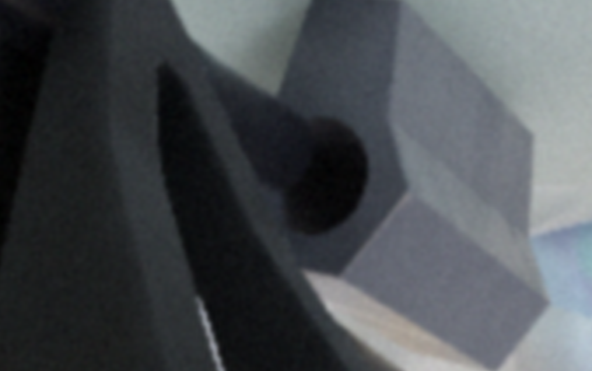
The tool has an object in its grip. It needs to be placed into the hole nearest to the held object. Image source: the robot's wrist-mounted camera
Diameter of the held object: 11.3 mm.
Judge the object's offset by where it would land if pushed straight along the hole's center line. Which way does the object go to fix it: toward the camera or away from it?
Toward the camera, 6.1 mm.
